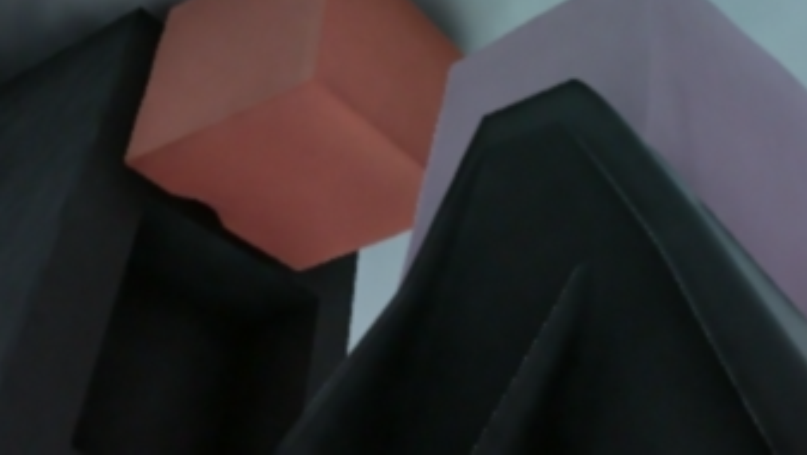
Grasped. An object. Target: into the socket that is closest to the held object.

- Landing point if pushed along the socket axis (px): (215, 357)
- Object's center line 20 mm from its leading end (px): (648, 190)
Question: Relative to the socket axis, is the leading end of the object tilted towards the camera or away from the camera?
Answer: Away
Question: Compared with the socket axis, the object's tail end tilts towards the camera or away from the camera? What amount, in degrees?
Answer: 16° towards
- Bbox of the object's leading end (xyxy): [387, 64, 622, 418]
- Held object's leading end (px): (525, 238)
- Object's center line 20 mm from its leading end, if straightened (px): (667, 183)
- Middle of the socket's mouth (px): (217, 358)
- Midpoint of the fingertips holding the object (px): (619, 133)
